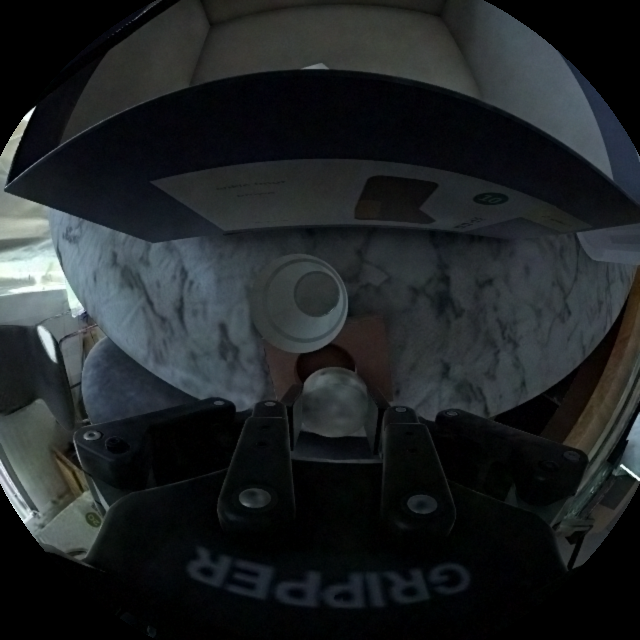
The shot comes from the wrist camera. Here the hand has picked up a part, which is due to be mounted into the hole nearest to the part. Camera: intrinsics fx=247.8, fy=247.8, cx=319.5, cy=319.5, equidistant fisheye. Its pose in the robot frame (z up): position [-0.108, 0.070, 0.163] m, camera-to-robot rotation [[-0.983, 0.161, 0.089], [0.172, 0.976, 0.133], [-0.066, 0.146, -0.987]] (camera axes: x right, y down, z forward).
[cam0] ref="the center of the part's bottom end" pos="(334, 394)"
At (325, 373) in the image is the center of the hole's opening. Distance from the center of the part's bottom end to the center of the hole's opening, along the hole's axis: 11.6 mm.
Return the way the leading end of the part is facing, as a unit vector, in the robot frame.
[-0.04, -0.18, -0.98]
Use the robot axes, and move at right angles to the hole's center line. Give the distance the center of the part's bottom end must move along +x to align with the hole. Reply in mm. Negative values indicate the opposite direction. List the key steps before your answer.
Move right ≈ -6.4 mm, along [-0.97, 0.23, 0.00]
Move farther from the camera ≈ -8.3 mm, along [0.23, 0.97, 0.00]
x: -6.4 × -0.97 + -8.3 × 0.23 = 4.3 mm
Final answer: 4.3
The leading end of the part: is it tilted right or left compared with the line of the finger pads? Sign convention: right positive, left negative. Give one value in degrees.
1
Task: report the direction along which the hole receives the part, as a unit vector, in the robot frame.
[0.00, 0.00, -1.00]
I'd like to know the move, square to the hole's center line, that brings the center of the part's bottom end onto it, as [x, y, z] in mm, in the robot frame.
[4.3, -9.5, 0.0]
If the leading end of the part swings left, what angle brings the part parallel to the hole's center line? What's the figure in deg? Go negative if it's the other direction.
0
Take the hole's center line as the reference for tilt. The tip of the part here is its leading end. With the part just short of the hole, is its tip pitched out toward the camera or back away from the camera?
Out toward the camera
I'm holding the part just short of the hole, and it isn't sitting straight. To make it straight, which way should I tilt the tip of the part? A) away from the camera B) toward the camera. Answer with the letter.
A
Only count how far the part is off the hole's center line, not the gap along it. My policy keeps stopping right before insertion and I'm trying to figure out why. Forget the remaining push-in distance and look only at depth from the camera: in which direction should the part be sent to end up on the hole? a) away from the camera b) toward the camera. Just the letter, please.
b
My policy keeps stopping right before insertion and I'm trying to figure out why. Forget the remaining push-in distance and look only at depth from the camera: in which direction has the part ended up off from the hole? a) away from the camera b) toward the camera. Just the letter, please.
a
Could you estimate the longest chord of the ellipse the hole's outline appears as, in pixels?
63 px
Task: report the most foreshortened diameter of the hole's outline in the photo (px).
58 px
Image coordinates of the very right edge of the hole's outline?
(356, 375)
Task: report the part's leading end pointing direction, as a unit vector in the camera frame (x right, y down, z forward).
[0.08, -0.32, 0.94]
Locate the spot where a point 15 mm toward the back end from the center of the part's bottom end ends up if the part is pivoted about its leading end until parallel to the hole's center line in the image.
(334, 407)
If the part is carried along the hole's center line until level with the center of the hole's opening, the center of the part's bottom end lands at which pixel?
(334, 386)
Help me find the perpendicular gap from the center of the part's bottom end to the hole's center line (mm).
10.4 mm
